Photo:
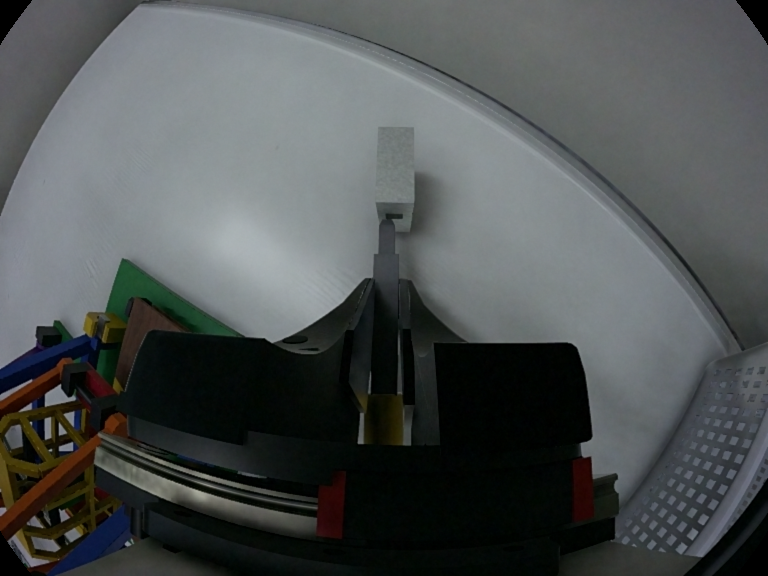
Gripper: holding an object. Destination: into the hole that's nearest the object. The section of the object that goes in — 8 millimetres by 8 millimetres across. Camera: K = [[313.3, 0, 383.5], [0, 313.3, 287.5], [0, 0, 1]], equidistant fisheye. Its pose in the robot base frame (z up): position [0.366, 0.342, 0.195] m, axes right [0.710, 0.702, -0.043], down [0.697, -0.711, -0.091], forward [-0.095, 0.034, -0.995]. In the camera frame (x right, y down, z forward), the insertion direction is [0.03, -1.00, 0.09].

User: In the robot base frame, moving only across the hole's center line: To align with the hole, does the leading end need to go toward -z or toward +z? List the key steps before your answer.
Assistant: Move to the right ≈ 3.4 mm, along [0.73, 0.68, -0.03]
Move further from the camera ≈ -3.0 mm, along [-0.02, -0.02, -1.00]
z: 3.4 × -0.03 + -3.0 × -1.0 = 2.9 mm
Answer: +z

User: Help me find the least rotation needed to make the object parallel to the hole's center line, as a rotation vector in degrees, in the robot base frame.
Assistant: [6, 6, -1]

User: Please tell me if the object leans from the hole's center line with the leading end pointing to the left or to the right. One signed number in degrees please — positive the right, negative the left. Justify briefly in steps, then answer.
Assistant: Leading end at (387, 221)
50 mm back along its center line: (385, 318)
If it were straight, that would be at (384, 319)
The difference has a component of 1.5 px to the right
At about 2.07 px/mm, that's 1.5 / 2.07 = 0.7 mm
Its back end leans asin(0.7 / 50) = 1° that way, so its leading end points to the left
Answer: -1

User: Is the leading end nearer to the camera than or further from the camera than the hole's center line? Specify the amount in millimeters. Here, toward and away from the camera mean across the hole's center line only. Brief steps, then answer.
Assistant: Leading end at (387, 221), hole at (394, 216)
Gap along the axis ≈ 1.8 mm
Pushed straight in, it lands at (387, 218)
Its miss has a component of 1.8 px further from the camera
Scale that way ≈ 0.6 px/mm
Offset = 1.8 / 0.6 = 3.0 mm
Answer: further, 3.0 mm

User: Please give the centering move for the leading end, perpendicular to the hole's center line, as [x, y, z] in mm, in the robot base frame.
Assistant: [2.6, 2.4, 2.9]

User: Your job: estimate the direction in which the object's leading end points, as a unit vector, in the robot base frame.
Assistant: [-0.69, 0.71, -0.15]

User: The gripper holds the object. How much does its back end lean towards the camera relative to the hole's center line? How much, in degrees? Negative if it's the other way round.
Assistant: +9

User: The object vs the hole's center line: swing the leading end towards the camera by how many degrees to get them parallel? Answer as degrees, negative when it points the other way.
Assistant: +9

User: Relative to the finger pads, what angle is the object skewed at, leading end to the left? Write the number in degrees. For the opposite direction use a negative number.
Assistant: 0
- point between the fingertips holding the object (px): (385, 272)
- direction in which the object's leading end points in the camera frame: [0.02, -0.97, 0.24]
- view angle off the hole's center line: 72°
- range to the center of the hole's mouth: 16.0 cm
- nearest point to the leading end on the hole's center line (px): (394, 219)
